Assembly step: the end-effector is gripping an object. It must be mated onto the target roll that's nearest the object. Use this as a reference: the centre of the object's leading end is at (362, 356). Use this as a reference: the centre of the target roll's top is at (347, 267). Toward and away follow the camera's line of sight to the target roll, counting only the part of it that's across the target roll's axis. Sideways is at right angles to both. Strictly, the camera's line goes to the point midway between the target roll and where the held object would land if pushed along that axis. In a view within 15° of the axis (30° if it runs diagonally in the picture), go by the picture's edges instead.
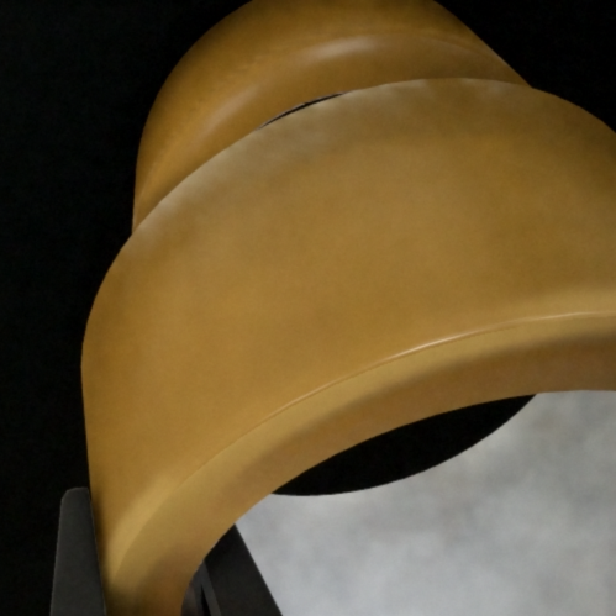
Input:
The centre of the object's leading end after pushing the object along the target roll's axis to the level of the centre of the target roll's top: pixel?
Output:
(321, 232)

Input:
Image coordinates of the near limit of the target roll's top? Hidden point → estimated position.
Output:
(276, 53)

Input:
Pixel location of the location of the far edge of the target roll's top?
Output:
(400, 427)

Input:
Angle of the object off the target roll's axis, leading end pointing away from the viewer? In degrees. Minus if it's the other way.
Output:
-11

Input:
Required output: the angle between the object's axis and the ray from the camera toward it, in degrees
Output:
46°

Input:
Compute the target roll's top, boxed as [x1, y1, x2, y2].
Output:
[130, 29, 576, 438]

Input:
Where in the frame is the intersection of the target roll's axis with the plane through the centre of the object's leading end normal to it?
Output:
(393, 396)

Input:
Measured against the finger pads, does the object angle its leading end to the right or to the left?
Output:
Right

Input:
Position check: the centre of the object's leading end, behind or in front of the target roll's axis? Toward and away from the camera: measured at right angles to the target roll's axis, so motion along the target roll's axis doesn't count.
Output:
In front

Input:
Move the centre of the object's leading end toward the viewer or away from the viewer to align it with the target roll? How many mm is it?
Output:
Away, 10.3 mm

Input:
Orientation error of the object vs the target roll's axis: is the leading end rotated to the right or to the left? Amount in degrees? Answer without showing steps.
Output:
Left, 2°

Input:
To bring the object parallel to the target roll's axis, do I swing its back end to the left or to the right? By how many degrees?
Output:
Left, 2°

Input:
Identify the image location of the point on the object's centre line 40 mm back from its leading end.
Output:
(438, 548)

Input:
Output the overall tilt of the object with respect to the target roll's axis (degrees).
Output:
11°
